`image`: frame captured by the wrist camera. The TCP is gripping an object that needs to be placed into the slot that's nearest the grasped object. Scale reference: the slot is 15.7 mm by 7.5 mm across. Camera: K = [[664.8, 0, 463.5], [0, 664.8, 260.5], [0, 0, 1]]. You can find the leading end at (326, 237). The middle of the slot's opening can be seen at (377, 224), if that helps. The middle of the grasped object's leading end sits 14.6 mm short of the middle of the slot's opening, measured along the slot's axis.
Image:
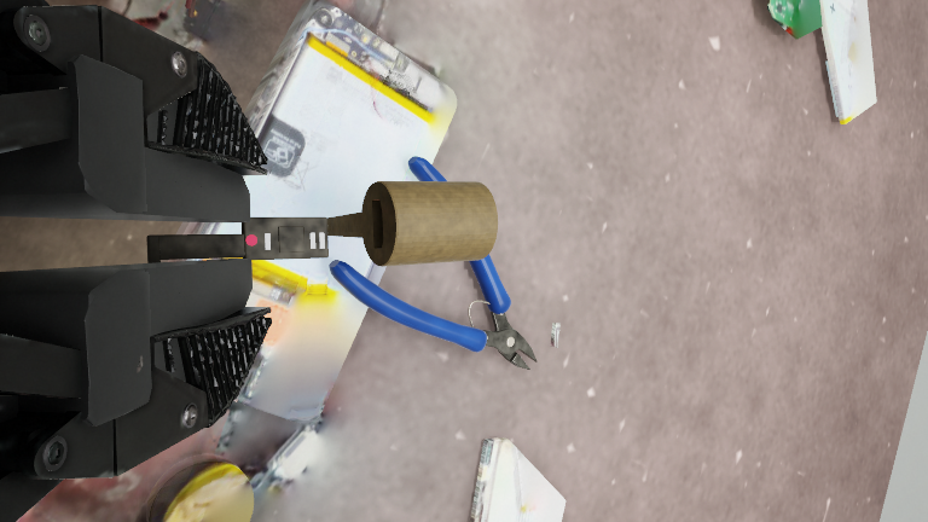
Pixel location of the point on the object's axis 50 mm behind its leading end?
(155, 240)
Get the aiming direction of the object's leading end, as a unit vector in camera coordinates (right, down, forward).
[0.86, -0.03, 0.52]
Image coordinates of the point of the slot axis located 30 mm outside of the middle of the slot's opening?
(285, 226)
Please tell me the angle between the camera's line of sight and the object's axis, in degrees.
71°
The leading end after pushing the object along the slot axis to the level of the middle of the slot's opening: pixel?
(368, 235)
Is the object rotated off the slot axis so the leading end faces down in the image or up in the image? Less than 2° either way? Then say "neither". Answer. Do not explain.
neither
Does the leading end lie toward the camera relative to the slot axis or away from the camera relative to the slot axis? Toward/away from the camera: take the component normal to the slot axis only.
Away
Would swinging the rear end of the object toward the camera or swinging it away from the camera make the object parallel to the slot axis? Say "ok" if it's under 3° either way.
ok
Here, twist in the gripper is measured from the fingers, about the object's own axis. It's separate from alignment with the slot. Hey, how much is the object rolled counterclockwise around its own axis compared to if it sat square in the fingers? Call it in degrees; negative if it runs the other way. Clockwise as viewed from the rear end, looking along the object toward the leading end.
2
